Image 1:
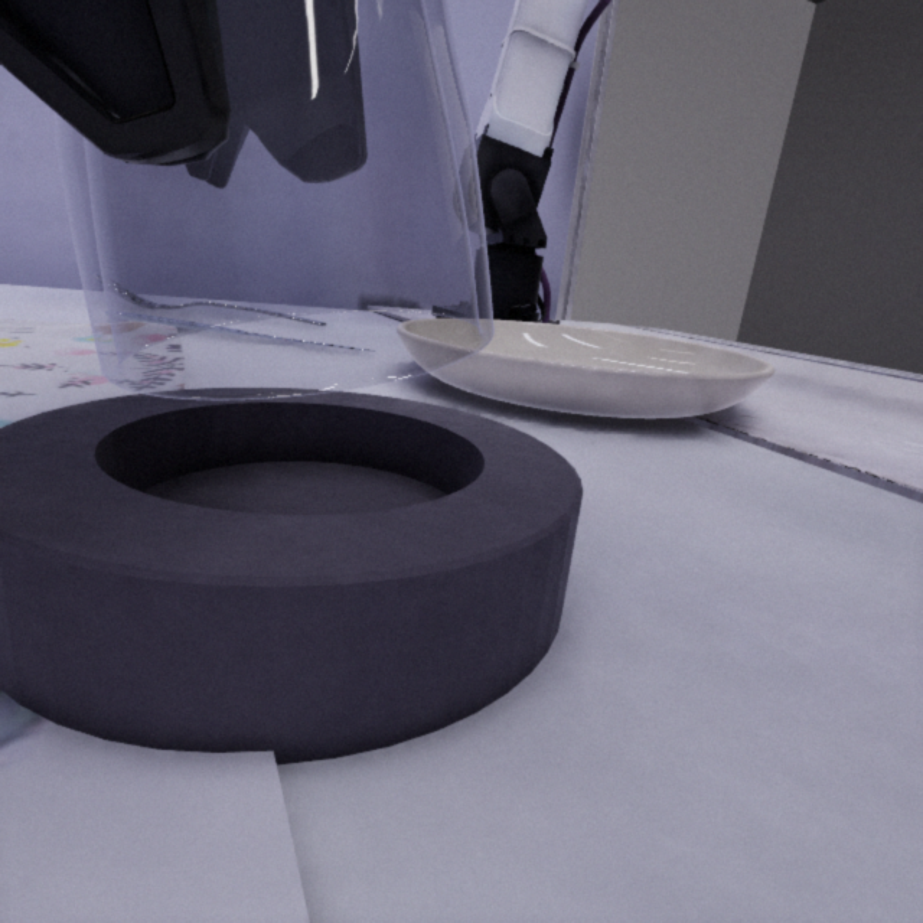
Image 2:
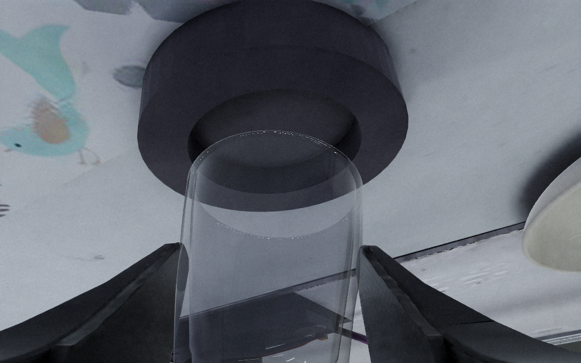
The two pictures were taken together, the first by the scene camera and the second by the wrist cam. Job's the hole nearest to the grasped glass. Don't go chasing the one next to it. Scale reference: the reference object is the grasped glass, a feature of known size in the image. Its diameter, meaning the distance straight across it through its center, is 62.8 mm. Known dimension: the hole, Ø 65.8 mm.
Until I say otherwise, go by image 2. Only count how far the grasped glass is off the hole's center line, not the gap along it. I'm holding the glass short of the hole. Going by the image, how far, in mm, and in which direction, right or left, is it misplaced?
1.6 mm, left

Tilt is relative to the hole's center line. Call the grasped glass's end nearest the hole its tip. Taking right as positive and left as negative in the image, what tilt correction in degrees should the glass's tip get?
-7°

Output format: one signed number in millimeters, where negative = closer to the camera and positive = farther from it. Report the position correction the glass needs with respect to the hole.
-0.9

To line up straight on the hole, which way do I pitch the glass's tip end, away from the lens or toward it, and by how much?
Toward the lens, 8°

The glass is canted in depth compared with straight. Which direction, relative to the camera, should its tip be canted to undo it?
Toward the camera

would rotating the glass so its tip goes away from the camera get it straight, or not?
no
